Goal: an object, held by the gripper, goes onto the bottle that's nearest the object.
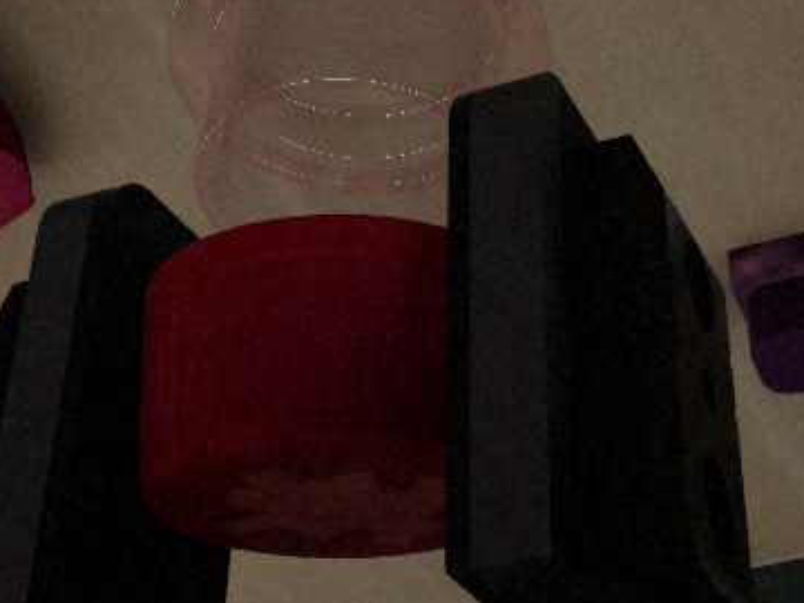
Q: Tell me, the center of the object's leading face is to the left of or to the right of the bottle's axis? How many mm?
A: 0.2 mm right
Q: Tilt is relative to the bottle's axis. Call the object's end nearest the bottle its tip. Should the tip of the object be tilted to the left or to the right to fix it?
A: The tip should be tilted to the right.
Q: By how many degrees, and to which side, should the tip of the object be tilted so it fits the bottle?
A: 4° to the right
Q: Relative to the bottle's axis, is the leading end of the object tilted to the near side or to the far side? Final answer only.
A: Near side
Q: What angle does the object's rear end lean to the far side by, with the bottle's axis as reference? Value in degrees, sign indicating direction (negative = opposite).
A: +15
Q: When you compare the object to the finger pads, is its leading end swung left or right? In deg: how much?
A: 0°
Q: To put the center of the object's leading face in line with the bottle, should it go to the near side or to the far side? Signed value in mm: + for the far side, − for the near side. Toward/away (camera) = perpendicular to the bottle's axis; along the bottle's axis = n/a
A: -0.2
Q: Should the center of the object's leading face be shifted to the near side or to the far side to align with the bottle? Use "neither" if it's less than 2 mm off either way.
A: neither
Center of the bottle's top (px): x=346, y=190
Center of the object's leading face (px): x=340, y=302
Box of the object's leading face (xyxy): [145, 212, 533, 375]
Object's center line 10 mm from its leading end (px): x=340, y=426
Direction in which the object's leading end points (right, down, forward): [0.00, -0.90, 0.44]
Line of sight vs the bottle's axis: 47°
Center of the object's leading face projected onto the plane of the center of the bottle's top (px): x=349, y=192
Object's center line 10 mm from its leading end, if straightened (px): x=331, y=409
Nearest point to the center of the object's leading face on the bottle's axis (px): x=337, y=300
